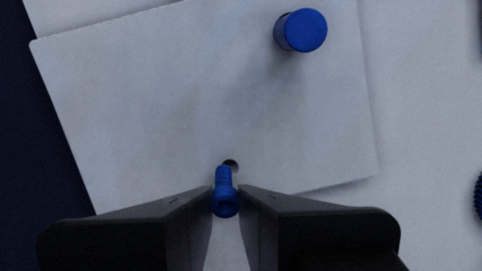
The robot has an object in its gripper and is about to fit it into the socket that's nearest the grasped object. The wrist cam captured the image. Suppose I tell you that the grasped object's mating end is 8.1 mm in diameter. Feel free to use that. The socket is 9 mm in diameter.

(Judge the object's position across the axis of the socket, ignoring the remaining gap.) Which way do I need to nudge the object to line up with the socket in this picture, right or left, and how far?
Right, 3.0 mm
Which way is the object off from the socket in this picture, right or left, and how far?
Left, 3.0 mm
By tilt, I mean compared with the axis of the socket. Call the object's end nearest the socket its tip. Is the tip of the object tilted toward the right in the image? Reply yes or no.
no
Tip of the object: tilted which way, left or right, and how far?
4° to the left
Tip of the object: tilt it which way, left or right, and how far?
4° to the right
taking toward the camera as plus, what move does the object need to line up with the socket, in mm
-1.3 mm
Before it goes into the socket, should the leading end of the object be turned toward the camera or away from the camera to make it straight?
away
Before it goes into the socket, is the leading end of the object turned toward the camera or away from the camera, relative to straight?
toward
